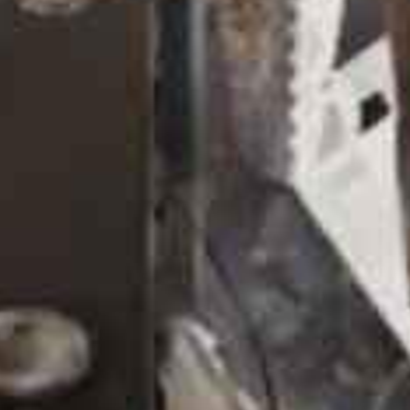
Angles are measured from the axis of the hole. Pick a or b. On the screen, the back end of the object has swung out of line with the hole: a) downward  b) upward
b
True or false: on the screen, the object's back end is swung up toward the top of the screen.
True
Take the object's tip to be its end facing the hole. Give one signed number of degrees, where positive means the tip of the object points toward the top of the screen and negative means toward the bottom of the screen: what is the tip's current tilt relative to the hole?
-4
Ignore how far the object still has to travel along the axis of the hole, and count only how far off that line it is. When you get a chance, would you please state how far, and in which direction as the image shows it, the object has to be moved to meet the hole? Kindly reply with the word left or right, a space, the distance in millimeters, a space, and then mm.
right 5 mm
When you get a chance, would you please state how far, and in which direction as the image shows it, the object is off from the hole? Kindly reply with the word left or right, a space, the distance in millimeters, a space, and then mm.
left 5 mm
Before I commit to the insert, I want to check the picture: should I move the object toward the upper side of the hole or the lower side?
Move it toward the upper side in the picture.
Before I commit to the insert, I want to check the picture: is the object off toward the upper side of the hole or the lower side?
It's off toward the lower side in the picture.
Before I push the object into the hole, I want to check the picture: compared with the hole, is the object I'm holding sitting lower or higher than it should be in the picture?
lower
